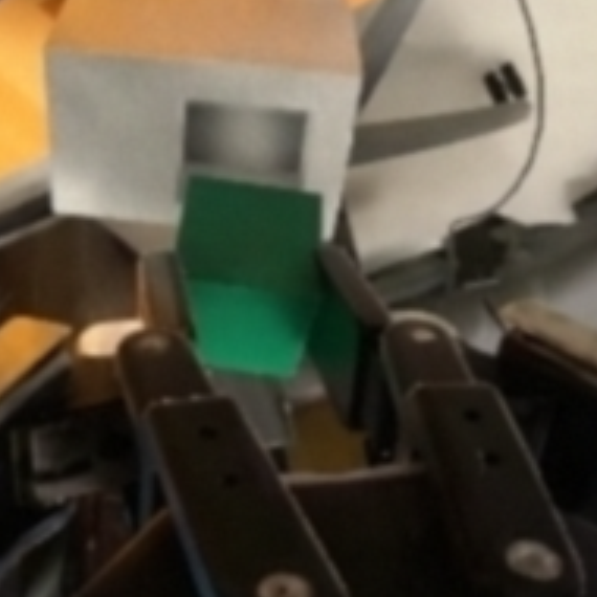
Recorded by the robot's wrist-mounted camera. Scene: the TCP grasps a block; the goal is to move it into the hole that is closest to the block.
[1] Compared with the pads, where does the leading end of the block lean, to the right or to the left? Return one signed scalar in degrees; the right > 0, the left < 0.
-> +12

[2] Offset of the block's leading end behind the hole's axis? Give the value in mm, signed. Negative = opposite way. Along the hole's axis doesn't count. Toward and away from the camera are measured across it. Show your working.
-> Leading end at (247, 227), hole at (242, 159)
Gap along the axis ≈ 13.9 mm
Pushed straight in, it lands at (249, 189)
Its miss has a component of 29.7 px away from the viewer
Scale that way ≈ 3.37 px/mm
Offset = 29.7 / 3.37 = 8.8 mm
Final answer: +8.8

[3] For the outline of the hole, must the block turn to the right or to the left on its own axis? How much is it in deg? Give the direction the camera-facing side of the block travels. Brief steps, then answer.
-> Across its leading end, its midline runs from (182, 218) to (311, 236)
Matched to the hole, that would run from (182, 220) to (311, 234)
So it's rolled about 3° to the right
Final answer: Left, 3 degrees

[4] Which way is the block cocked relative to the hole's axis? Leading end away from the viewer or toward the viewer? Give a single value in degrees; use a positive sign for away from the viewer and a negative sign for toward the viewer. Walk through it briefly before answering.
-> If it were straight, the block would be seen about 41° from end-on
It's seen about 47° from end-on
Its back end leans 47 - 41 = 6° away from the viewer, so its leading end points toward the viewer
Final answer: -6

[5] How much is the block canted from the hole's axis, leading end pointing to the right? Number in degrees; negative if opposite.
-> +1
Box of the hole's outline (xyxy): [174, 98, 316, 215]
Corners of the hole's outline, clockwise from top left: (179, 98), (316, 111), (299, 215), (174, 203)
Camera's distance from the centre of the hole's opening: 19.5 cm
